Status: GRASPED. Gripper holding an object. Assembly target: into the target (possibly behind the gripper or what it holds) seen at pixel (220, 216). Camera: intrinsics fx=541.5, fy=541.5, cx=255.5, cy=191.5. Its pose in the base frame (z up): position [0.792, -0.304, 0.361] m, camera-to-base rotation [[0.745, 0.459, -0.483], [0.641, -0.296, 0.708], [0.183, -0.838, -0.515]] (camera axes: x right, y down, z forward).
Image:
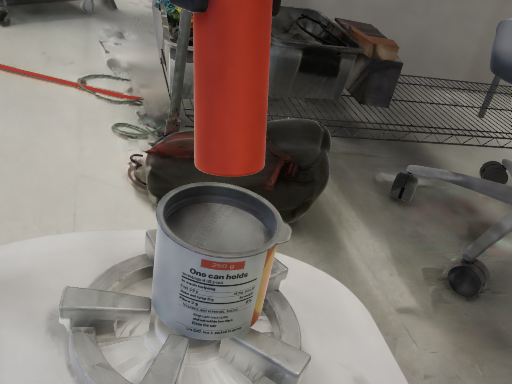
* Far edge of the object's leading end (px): (232, 156)

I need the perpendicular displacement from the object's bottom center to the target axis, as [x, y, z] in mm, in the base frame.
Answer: [0.0, 0.4, 0.0]
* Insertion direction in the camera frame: [-0.18, 0.84, 0.51]
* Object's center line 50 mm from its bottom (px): (231, 61)
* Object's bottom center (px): (229, 166)

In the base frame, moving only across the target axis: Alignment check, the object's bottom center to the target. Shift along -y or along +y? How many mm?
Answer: +y, 0.4 mm
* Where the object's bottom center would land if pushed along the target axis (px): (220, 216)

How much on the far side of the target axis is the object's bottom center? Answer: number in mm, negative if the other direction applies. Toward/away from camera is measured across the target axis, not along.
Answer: -0.3

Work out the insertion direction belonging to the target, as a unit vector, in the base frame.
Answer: [0.00, 0.00, -1.00]

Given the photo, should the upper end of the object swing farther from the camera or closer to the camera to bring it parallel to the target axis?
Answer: Closer

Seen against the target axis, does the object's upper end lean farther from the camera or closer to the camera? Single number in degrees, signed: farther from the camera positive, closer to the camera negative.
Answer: 11

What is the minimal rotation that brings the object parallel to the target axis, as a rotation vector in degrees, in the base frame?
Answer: [3, 14, 0]
